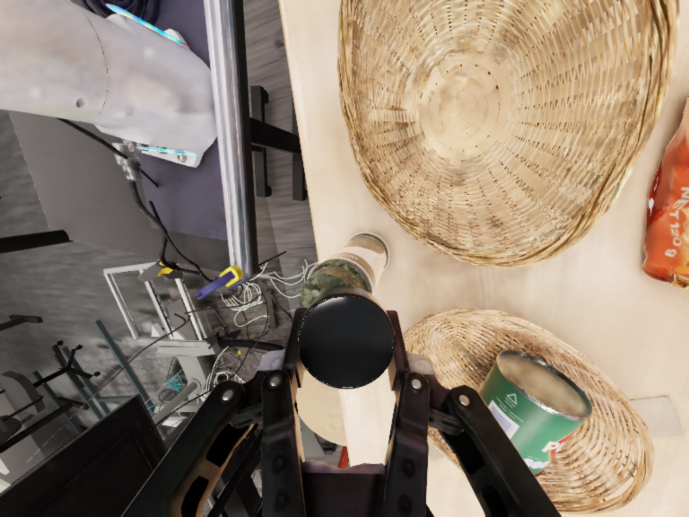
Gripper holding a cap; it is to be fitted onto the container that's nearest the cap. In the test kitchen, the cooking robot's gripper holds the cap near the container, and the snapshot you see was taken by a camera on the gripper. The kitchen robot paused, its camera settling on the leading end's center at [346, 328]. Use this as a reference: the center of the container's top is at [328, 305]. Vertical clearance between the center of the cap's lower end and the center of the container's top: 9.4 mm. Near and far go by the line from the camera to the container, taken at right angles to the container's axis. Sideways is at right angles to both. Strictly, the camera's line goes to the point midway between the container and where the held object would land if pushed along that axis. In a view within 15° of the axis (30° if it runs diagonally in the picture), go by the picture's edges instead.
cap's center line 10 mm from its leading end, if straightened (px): [341, 338]

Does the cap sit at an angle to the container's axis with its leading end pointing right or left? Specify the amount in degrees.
7 degrees left

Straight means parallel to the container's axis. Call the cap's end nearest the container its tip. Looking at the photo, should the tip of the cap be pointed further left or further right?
It should be pointed further right.

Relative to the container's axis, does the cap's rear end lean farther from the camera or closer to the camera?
closer

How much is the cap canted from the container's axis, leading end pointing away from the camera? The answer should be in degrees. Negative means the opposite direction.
19
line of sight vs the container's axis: 35 degrees
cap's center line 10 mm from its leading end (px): [346, 335]

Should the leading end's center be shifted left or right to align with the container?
left

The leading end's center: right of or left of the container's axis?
right
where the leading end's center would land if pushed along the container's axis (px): [350, 319]
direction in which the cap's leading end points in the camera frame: [0.03, -0.07, 1.00]
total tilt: 20 degrees
